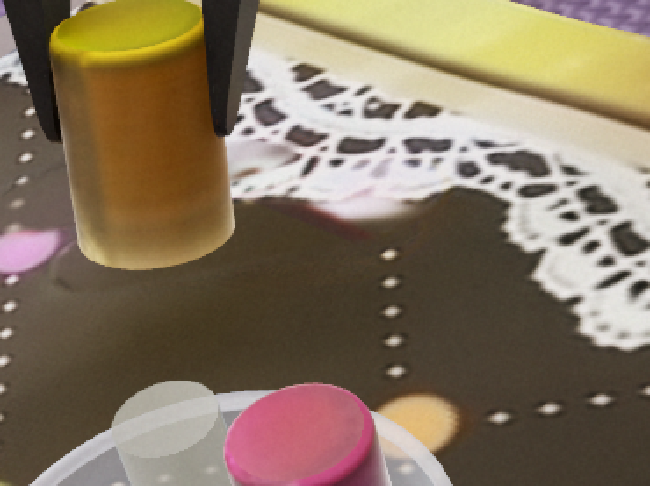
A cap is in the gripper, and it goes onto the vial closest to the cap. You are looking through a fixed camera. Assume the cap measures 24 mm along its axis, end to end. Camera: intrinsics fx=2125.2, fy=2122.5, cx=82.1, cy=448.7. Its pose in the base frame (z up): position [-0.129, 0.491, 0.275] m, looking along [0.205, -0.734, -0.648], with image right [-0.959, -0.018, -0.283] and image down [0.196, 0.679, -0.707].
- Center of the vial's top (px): (164, 418)
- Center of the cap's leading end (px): (156, 232)
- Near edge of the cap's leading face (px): (171, 266)
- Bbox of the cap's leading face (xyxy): [79, 198, 234, 269]
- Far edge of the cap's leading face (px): (142, 201)
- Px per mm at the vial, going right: 8.9
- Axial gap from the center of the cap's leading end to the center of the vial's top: 22.1 mm
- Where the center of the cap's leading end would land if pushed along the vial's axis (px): (207, 383)
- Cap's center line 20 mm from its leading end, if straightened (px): (105, 79)
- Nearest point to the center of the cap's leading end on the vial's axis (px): (110, 268)
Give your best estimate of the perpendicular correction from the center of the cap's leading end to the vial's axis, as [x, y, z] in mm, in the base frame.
[5.1, 4.4, 0.0]
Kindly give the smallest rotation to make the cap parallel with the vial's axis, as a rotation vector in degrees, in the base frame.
[-11, 8, 0]
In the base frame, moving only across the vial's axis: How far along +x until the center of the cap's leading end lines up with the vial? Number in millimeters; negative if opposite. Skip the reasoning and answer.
5.1
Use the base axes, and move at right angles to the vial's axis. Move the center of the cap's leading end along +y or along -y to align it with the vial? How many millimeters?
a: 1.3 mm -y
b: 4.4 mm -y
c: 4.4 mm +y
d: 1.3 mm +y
c
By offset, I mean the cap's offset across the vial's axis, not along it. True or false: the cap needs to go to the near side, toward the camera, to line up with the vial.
True
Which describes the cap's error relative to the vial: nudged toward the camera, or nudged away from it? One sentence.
It's nudged away from the camera.
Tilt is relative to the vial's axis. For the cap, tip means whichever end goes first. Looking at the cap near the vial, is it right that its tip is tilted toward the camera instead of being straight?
Yes
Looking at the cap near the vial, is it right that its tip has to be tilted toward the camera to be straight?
No
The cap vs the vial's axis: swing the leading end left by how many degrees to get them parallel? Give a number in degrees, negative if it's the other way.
-10
